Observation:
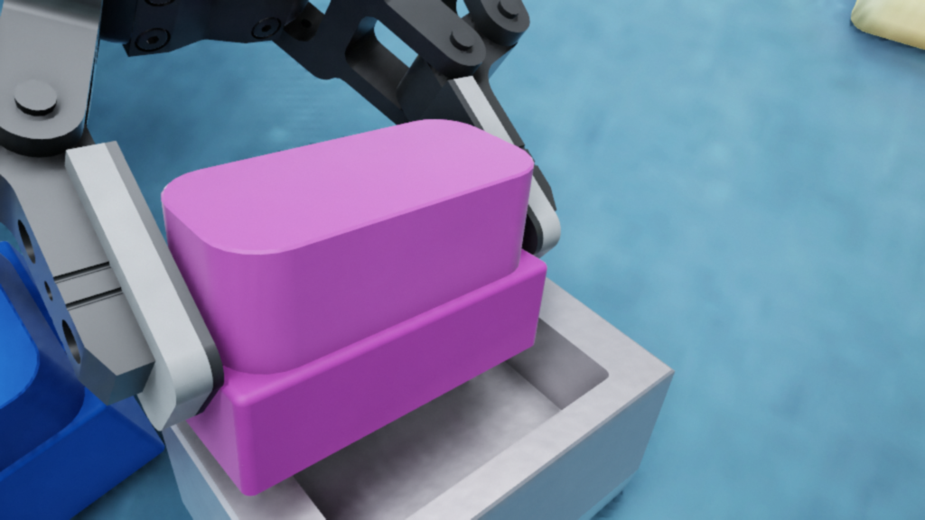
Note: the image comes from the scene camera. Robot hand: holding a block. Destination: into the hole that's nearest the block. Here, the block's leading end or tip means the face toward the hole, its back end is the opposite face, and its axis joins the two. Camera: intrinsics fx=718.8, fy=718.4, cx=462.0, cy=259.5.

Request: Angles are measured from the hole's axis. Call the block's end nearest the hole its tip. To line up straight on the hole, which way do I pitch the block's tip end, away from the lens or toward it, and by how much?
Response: Away from the lens, 7°
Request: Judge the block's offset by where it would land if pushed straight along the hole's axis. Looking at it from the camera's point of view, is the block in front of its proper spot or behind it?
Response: front
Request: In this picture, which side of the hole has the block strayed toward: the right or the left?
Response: It has strayed toward the left.
